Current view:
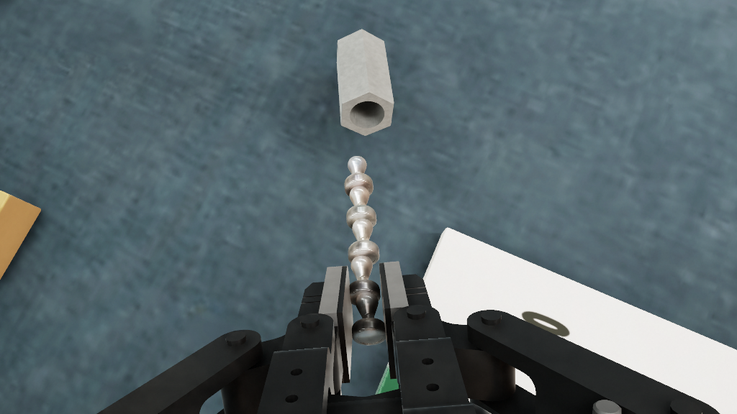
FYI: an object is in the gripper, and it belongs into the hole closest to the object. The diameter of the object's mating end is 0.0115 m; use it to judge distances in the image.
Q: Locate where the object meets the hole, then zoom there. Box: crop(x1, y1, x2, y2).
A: crop(230, 70, 450, 290)
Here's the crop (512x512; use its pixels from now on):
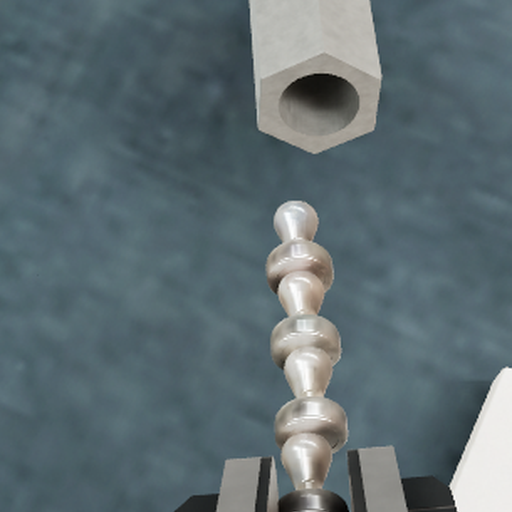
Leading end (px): (295,211)
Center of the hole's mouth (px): (319,105)
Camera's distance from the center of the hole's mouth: 24.7 cm
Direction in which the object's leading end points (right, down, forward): [-0.06, -0.78, 0.63]
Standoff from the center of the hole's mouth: 26.5 mm
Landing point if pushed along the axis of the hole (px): (286,108)
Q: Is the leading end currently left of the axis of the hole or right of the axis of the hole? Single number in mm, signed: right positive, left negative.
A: -6.2
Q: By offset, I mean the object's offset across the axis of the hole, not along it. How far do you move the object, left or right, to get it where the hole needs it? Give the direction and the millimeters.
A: 6.2 mm right
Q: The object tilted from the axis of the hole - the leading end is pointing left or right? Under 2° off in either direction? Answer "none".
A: none
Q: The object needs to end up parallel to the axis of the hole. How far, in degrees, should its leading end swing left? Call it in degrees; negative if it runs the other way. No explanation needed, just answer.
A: 1
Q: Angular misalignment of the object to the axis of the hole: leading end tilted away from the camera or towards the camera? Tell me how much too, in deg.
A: 0°
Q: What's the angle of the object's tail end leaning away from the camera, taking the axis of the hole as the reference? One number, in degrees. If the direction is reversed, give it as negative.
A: 0
